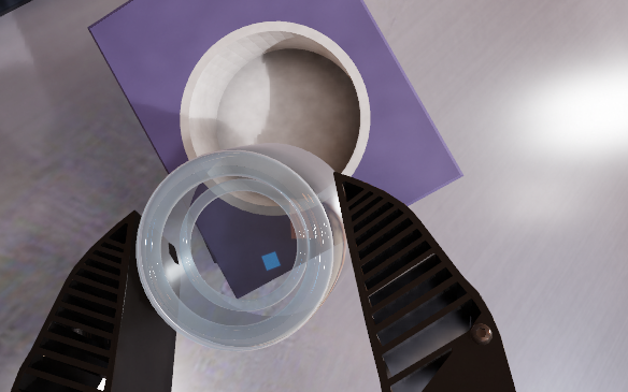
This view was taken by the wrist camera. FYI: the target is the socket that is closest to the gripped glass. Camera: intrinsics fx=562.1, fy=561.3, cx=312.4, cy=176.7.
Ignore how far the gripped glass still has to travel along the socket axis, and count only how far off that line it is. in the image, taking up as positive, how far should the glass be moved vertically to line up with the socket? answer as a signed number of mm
+32.0 mm

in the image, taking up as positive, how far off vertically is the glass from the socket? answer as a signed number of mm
-32.0 mm

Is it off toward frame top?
No
